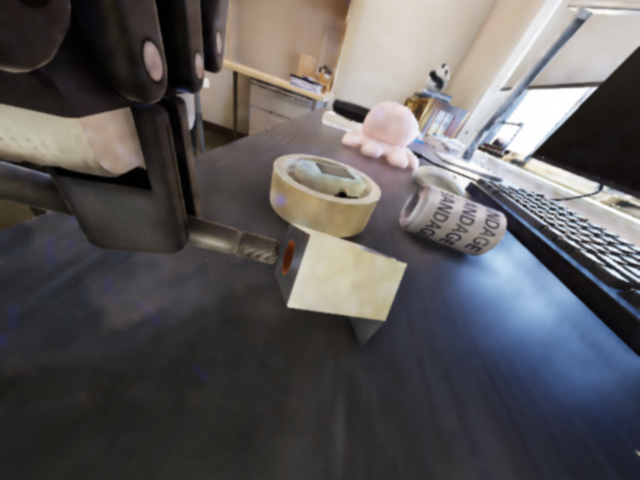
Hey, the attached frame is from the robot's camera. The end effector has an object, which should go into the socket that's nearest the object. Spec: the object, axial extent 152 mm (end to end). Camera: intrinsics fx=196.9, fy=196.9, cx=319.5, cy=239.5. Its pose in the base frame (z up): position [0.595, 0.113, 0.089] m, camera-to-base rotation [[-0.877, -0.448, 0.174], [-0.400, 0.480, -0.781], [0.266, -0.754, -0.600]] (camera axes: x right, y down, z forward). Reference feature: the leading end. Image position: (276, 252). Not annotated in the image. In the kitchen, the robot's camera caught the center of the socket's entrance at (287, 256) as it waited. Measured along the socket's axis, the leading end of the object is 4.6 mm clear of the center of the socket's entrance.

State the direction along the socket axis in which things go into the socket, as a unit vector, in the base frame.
[-0.82, -0.53, -0.20]

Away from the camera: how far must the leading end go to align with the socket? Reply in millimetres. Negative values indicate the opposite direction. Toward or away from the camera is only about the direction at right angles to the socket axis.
-0.1

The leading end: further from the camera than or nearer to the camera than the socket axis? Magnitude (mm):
further, 0.1 mm

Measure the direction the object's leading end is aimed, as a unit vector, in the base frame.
[-0.83, -0.52, -0.20]

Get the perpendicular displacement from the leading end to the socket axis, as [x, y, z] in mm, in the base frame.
[-0.2, 0.4, -0.2]

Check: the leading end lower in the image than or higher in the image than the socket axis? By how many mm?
higher, 0.5 mm
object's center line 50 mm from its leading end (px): (106, 207)
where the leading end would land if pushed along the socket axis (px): (288, 255)
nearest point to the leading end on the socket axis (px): (276, 253)
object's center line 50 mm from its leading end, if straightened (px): (104, 209)
